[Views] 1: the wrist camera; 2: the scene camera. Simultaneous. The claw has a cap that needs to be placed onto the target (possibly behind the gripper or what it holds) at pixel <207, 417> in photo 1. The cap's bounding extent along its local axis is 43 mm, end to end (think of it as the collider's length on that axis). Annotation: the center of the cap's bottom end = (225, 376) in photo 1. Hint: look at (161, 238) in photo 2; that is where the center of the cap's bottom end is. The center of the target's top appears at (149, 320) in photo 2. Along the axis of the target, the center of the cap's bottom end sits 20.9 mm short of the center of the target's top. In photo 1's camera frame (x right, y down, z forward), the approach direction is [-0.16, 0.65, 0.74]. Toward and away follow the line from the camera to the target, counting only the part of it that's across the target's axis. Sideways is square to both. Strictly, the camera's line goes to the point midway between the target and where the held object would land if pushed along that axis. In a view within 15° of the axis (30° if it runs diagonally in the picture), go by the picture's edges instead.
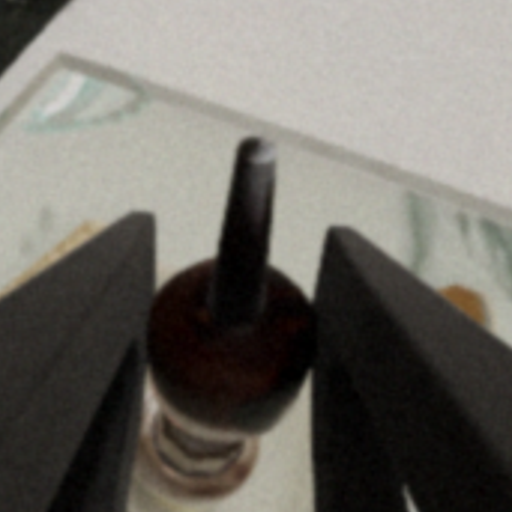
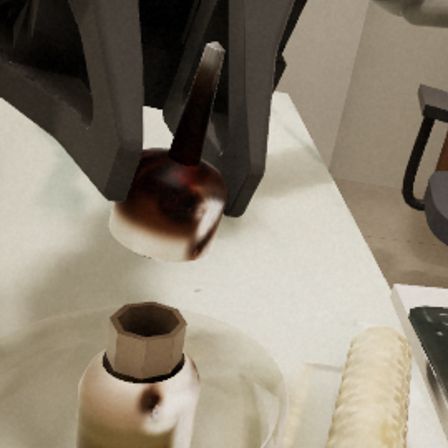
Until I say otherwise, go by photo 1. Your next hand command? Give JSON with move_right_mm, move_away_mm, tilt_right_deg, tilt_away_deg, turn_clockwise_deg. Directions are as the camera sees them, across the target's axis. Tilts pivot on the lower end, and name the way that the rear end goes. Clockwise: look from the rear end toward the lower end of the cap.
{"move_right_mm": 0.3, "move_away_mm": 0.2, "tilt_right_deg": 7, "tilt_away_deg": -2, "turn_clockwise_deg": 0}
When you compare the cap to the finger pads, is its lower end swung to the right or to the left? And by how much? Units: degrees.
0°
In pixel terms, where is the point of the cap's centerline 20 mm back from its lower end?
(236, 298)
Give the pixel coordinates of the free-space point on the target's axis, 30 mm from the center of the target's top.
(240, 351)
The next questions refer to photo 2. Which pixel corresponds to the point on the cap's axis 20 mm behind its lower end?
(185, 154)
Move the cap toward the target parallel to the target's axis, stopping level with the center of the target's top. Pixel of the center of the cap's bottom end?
(150, 320)
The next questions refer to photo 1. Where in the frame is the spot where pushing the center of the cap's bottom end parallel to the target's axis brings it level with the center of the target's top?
(205, 417)
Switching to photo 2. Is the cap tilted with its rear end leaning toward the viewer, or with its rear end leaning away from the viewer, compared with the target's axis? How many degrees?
3° toward
